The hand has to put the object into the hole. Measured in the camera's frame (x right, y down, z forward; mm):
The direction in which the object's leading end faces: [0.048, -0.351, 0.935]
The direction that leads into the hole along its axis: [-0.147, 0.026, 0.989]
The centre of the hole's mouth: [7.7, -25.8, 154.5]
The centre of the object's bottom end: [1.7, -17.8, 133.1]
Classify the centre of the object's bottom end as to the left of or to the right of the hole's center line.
left

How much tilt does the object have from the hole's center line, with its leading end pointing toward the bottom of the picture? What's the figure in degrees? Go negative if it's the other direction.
-22

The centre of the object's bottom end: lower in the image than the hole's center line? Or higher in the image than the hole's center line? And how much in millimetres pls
lower, 9 mm

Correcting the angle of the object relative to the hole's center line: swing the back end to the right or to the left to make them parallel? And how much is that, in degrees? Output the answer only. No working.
right, 11 degrees
